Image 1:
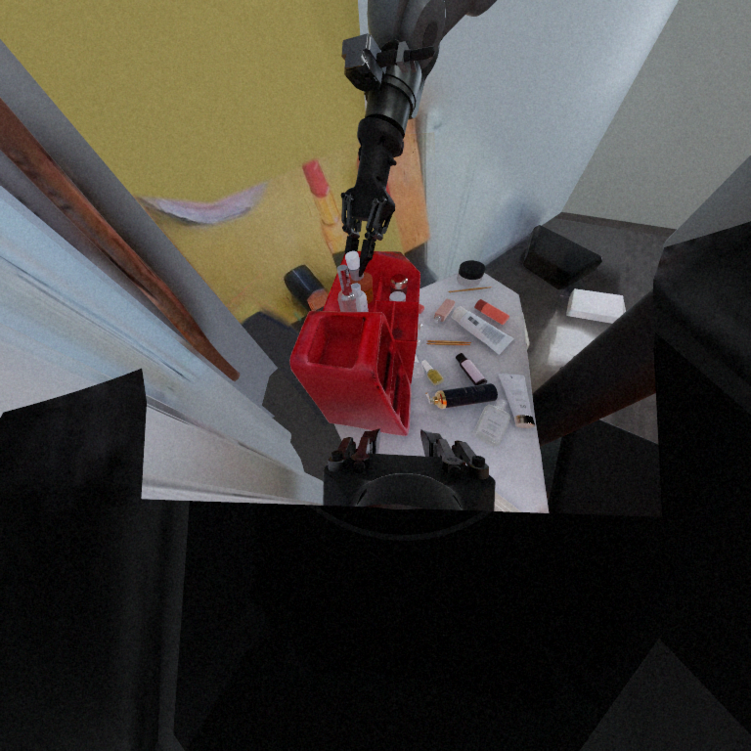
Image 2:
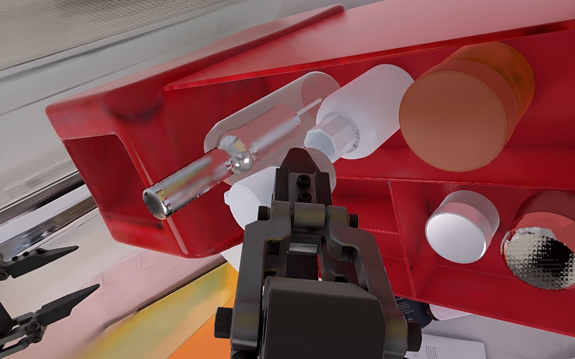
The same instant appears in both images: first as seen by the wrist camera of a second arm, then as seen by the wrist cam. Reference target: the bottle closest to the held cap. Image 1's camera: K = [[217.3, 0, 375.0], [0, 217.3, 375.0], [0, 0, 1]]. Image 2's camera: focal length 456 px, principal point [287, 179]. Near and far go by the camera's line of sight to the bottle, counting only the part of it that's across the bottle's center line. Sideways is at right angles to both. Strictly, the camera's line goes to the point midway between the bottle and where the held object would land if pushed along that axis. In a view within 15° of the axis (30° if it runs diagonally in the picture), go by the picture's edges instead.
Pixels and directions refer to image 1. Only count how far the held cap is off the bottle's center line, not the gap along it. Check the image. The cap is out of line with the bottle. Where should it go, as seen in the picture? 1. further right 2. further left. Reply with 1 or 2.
2

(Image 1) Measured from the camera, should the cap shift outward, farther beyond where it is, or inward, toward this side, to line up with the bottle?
Inward

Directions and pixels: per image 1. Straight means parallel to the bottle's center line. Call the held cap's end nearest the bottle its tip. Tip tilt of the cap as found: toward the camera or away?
As found, the tip is tilted 3° away from the camera.

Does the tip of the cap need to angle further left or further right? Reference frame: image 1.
Further left

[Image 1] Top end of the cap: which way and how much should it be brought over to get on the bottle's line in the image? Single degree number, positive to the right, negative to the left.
7°

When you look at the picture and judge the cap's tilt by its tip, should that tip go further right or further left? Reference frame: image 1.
The tip should go further left.
